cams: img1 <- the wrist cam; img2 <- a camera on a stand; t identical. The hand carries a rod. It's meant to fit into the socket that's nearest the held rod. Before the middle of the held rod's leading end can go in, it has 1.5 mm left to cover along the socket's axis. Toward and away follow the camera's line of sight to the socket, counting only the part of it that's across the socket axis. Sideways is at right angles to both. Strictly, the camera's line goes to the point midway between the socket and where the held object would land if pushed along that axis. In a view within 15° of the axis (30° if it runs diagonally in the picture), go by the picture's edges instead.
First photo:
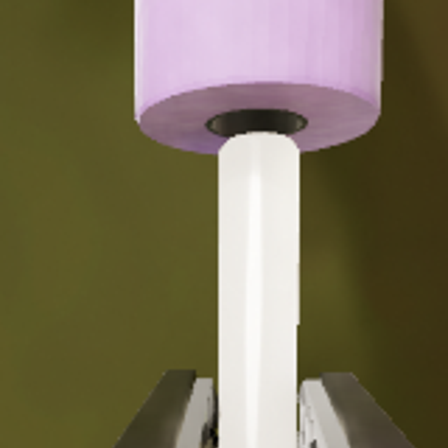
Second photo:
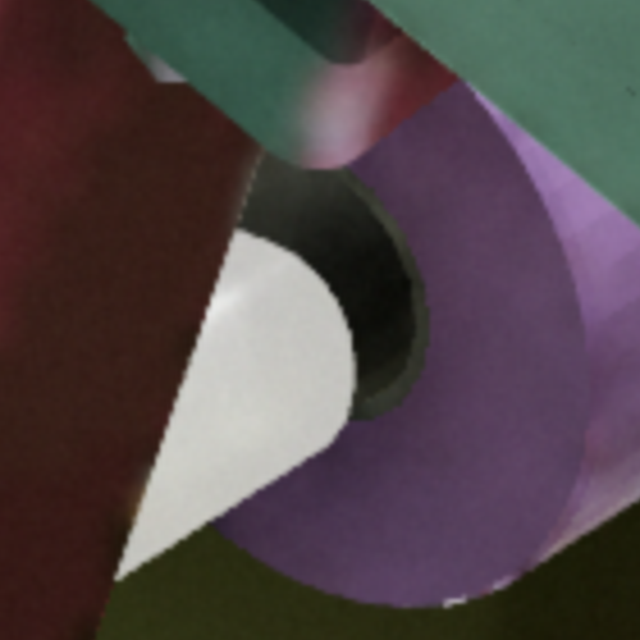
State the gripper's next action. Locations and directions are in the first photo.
Shift the rod 1.7 mm to the near side. Then slide it straight in.
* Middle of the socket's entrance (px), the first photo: [256, 125]
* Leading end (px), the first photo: [259, 142]
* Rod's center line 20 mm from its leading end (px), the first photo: [257, 309]
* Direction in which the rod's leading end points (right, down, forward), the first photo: [0.00, -1.00, -0.07]
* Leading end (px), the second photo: [276, 330]
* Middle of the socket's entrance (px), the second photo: [307, 279]
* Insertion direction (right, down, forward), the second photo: [0.62, -0.41, 0.67]
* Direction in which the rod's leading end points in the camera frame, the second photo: [0.62, -0.41, 0.67]
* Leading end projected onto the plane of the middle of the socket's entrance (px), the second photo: [301, 315]
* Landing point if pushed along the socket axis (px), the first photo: [259, 129]
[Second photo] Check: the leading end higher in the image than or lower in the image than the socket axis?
Lower
